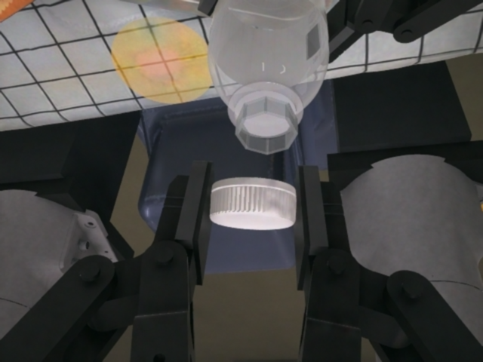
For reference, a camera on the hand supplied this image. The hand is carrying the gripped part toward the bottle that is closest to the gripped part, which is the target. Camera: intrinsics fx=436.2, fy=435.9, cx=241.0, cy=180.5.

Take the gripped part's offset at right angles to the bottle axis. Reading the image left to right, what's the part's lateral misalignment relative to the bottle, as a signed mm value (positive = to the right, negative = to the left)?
-3.7 mm
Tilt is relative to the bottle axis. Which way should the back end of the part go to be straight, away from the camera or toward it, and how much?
Toward the camera, 22 degrees.
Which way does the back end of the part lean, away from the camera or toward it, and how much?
Away from the camera, 22 degrees.
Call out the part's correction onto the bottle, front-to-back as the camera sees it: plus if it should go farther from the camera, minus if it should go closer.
+1.8 mm
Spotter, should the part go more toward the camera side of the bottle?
No
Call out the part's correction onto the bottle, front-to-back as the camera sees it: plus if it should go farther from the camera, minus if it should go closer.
+1.8 mm
